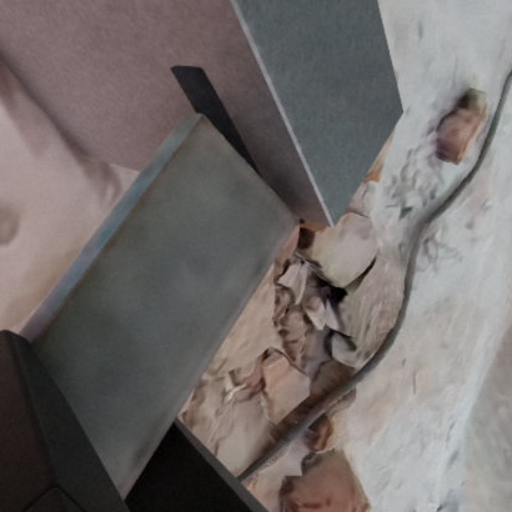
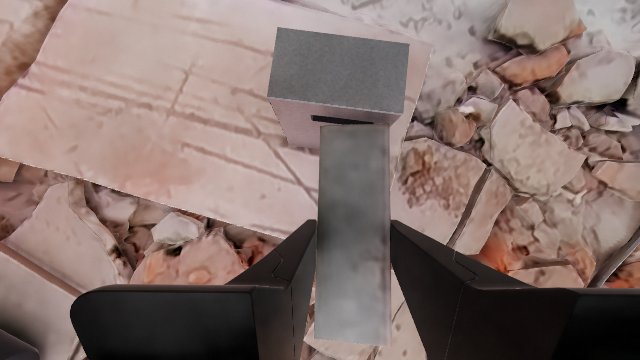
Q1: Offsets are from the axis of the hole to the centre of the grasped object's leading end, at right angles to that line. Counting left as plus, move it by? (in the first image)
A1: 6.8 mm
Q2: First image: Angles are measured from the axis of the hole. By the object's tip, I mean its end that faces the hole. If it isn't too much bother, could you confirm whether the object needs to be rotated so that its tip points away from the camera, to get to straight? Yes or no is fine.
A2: Yes
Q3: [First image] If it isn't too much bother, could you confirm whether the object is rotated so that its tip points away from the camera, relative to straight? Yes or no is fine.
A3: No
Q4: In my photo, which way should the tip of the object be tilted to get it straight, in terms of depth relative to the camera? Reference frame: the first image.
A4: Away from the camera
